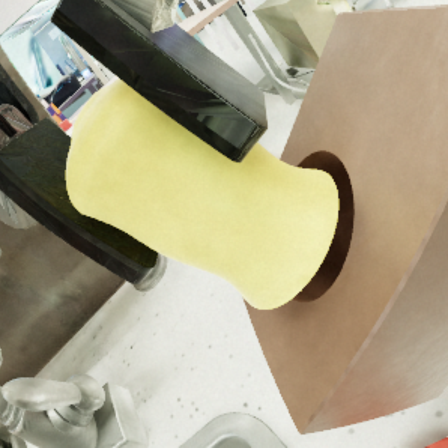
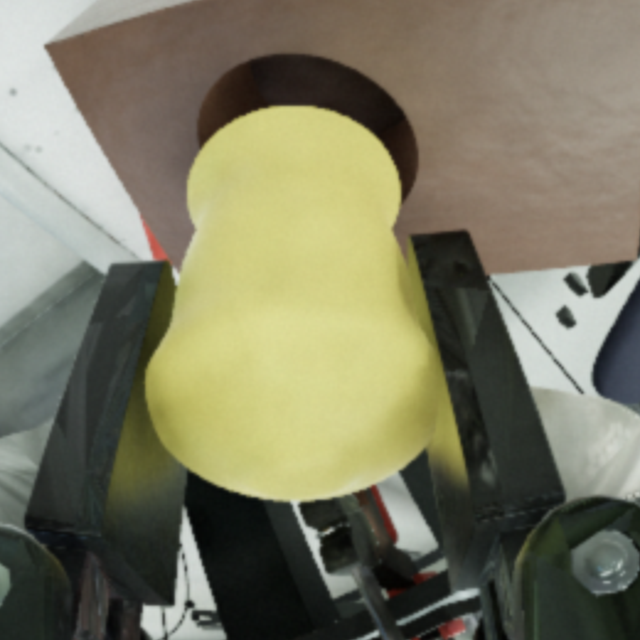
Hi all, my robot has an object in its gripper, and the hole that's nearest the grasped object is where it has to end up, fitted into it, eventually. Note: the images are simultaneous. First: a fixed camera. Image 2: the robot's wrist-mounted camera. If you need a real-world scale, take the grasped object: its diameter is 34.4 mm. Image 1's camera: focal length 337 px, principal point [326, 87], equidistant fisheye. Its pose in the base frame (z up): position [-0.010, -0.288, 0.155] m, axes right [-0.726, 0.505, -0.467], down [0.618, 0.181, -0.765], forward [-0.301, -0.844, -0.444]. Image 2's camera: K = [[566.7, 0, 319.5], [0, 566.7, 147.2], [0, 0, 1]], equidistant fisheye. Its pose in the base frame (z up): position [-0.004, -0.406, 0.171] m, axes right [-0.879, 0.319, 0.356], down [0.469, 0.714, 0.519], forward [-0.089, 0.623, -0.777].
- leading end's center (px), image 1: [285, 237]
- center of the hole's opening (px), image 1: [305, 225]
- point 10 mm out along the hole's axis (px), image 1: [267, 218]
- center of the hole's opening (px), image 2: [304, 154]
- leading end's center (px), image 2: [293, 201]
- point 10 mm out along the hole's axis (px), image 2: [289, 195]
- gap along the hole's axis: 6.3 mm
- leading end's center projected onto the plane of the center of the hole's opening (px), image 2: [302, 176]
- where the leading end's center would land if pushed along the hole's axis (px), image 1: [309, 241]
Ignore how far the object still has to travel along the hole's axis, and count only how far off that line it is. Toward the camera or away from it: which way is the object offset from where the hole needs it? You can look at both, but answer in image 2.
Away
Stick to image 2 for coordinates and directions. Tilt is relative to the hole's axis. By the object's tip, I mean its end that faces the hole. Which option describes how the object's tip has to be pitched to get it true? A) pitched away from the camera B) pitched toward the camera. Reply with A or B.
B
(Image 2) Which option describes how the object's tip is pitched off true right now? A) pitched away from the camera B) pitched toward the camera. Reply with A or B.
A
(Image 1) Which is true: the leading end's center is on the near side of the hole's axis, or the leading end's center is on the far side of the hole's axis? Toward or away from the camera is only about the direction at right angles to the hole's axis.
near side
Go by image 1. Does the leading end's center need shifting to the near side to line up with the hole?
no
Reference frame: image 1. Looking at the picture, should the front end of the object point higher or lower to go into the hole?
higher
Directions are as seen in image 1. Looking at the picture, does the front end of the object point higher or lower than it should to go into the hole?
lower
